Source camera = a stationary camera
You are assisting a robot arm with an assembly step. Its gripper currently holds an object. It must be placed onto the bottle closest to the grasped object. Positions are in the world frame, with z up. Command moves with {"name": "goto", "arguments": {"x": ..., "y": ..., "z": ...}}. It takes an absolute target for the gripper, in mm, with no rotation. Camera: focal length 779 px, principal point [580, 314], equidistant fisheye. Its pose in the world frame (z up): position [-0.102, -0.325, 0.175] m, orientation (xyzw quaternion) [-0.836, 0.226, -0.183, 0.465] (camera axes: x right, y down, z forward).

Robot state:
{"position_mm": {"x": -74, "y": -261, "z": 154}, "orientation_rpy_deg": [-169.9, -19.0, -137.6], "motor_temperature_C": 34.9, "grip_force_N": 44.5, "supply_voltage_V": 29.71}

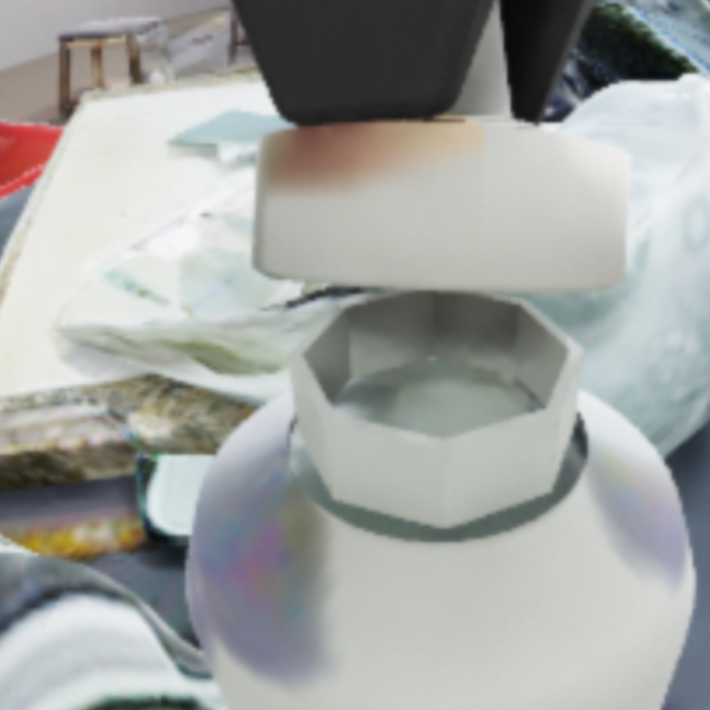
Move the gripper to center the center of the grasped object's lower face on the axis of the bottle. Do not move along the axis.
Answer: {"name": "goto", "arguments": {"x": -74, "y": -261, "z": 154}}
